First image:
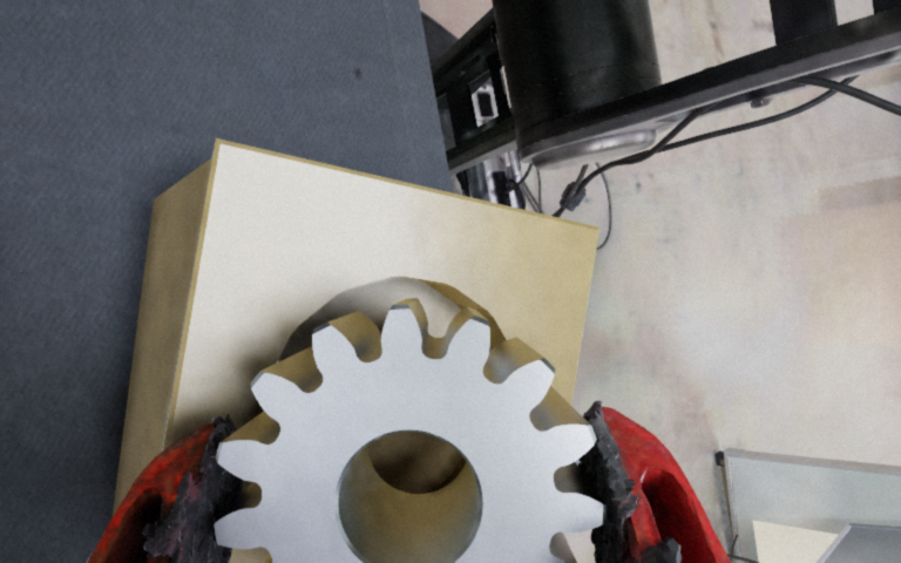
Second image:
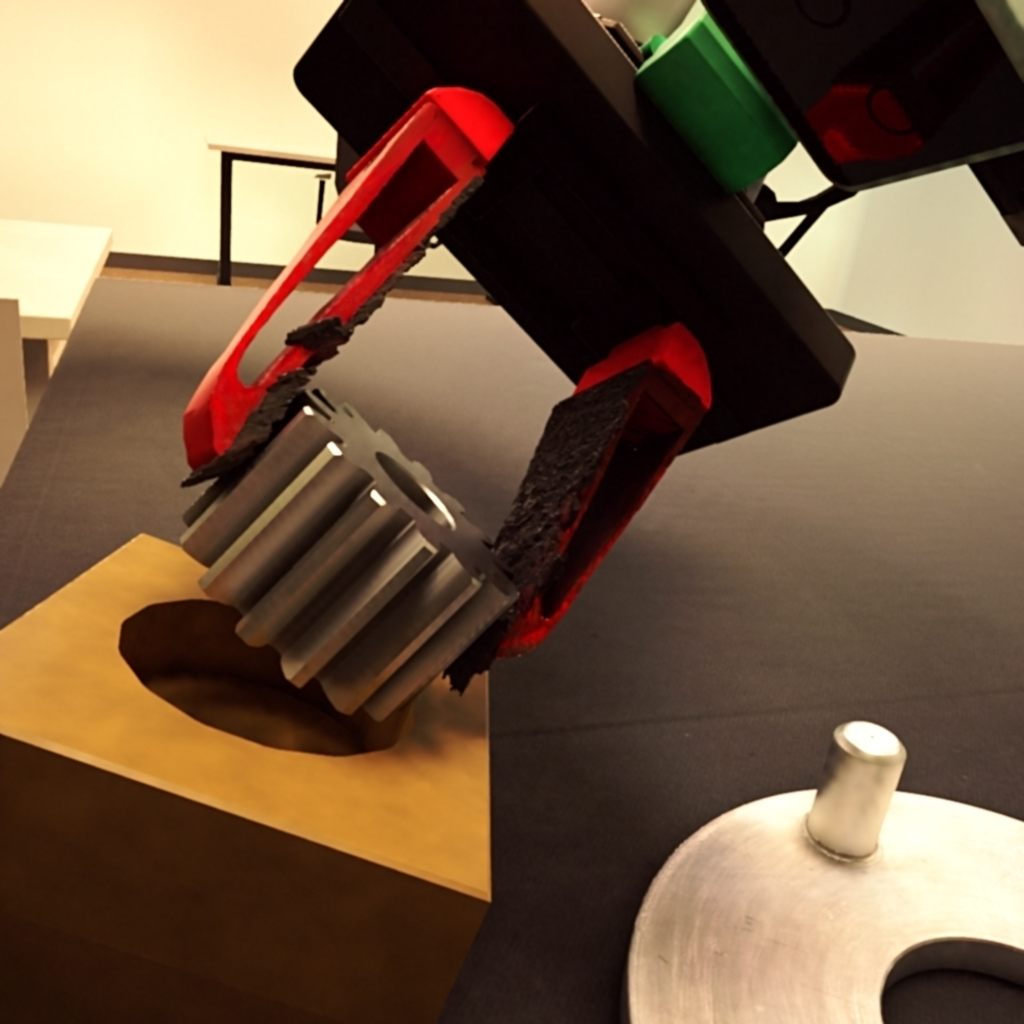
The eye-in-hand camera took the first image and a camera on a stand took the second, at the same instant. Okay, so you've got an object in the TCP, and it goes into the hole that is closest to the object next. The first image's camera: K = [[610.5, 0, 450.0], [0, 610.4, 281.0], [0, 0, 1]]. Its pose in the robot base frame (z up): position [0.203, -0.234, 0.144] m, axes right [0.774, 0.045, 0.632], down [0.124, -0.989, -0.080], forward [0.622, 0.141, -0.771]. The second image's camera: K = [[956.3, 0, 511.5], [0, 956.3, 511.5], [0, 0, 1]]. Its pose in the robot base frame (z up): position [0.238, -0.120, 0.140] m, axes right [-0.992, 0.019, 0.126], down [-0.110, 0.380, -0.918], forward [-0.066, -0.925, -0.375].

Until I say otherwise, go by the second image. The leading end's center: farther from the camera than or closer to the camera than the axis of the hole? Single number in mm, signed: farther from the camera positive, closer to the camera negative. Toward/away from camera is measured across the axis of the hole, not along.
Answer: 2.2
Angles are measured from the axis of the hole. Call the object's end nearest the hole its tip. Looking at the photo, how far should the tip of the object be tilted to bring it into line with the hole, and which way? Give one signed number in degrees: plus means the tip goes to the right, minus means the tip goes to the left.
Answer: 23°
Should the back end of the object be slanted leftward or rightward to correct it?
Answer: It should be slanted leftward.
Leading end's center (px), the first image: [418, 441]
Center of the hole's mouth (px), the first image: [402, 412]
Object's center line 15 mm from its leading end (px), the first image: [413, 473]
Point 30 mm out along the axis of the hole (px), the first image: [484, 476]
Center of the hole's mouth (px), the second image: [273, 669]
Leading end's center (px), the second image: [297, 611]
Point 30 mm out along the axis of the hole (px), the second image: [344, 482]
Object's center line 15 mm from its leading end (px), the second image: [367, 540]
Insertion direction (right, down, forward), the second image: [-0.38, 0.91, 0.19]
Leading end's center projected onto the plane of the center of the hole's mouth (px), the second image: [277, 664]
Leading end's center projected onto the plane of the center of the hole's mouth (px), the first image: [399, 426]
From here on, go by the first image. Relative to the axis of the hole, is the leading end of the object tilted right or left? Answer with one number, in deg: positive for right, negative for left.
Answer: 22
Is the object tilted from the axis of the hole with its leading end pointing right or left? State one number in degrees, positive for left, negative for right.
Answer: -22
